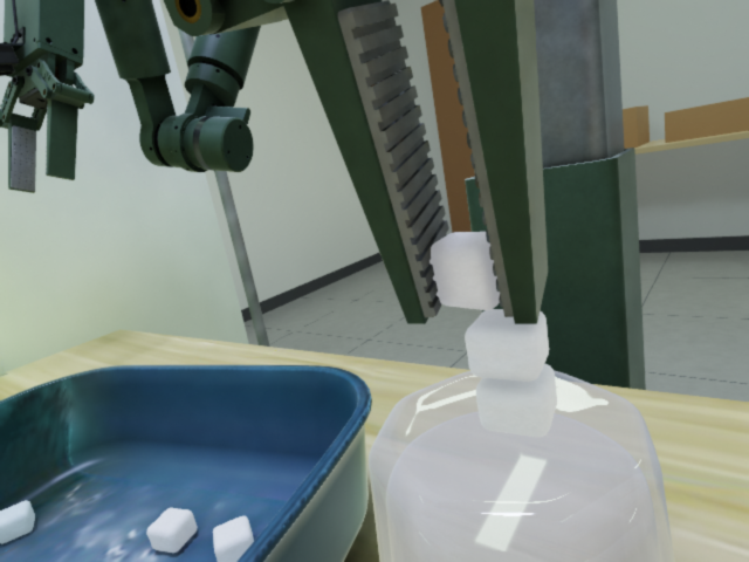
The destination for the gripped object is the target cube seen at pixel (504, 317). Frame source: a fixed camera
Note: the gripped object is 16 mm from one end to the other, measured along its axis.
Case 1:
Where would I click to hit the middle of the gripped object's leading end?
(475, 300)

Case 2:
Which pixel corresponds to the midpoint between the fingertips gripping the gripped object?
(475, 284)

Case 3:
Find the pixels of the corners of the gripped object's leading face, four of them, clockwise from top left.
(435, 308), (460, 287), (516, 292), (493, 314)

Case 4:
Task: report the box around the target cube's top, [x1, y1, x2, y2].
[463, 306, 544, 331]

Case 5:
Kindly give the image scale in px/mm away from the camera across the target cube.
1.5

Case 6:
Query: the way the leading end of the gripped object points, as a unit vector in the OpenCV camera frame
[0.23, 0.91, 0.34]

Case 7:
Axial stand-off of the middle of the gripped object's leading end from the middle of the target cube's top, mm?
3.4 mm

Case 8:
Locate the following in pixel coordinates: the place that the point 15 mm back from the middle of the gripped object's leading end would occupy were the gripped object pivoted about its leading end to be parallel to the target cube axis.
(467, 240)

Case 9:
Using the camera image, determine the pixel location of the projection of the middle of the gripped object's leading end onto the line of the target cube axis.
(503, 303)

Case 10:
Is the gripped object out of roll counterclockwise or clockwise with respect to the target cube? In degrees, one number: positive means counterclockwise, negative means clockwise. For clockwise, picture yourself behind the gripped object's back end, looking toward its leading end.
-11

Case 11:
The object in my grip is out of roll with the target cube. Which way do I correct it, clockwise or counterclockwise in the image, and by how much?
Counterclockwise, by 11°.

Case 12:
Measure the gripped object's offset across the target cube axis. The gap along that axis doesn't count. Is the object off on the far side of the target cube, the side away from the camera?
Yes

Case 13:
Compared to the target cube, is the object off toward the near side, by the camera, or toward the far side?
Toward the far side, 5.0 mm.

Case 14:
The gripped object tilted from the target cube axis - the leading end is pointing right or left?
right

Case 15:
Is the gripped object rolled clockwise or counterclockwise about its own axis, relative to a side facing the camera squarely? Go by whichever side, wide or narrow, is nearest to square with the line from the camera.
clockwise

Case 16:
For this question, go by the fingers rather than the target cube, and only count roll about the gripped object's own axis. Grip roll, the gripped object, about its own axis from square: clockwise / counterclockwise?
clockwise

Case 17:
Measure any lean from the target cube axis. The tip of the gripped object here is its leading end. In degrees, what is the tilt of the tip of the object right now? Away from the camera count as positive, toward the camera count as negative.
+7°

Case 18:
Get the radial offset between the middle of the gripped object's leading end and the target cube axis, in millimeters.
7.9 mm
